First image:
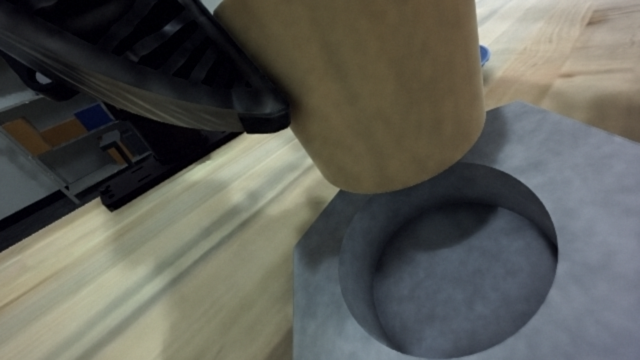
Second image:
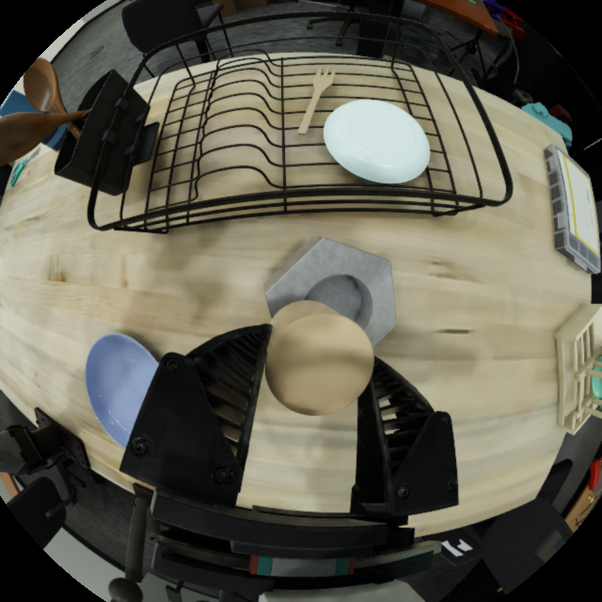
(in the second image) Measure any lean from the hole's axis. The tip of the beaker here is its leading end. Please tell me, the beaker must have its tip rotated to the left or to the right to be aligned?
To the left.
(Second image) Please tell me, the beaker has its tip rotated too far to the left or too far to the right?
Too far to the right.
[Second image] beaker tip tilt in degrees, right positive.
3
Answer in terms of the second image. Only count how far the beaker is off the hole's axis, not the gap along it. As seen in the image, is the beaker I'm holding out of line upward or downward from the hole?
downward
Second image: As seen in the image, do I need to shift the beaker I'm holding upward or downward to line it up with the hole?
upward
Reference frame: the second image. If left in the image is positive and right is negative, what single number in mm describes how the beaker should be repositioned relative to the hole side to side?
-30.8 mm
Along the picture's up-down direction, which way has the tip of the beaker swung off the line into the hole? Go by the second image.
Downward
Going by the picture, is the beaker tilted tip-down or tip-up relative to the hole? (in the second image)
tip-down
